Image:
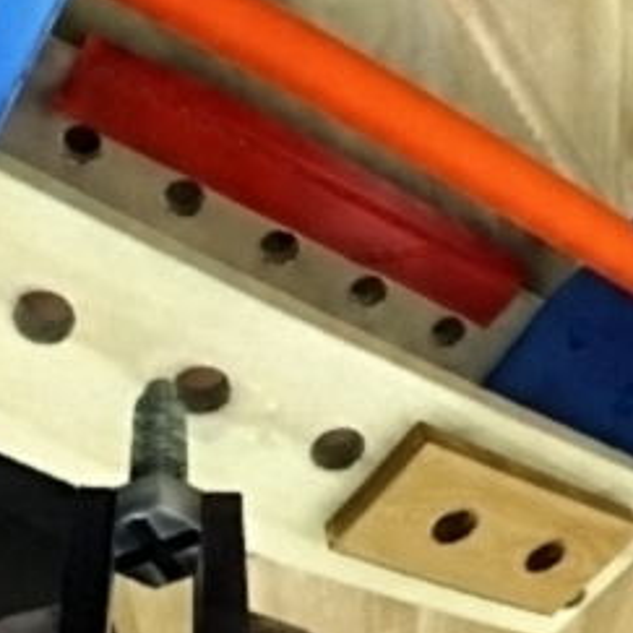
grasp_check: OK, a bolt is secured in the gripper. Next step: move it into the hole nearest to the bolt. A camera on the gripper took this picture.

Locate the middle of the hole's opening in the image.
[200, 390]

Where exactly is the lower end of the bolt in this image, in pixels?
[160, 391]

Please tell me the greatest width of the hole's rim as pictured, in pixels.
60 px

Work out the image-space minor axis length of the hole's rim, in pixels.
47 px

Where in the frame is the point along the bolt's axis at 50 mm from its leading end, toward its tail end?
[156, 546]

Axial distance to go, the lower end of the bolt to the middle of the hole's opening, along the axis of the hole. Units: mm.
10.8 mm

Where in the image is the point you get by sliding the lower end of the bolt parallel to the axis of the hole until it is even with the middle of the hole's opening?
[160, 363]

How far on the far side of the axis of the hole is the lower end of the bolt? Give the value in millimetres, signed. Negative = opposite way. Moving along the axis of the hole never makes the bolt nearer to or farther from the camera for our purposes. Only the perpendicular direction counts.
-8.4

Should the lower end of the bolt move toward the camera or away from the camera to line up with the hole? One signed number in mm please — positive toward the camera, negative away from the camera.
-8.4

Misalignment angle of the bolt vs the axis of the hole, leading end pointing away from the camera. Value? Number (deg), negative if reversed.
5

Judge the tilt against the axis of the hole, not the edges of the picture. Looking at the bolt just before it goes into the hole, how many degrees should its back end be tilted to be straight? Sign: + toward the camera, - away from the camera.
-5°

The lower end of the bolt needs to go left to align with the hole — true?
no

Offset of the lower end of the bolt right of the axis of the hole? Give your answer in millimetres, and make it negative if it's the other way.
-9.1

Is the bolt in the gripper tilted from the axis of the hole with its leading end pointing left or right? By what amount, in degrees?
0°
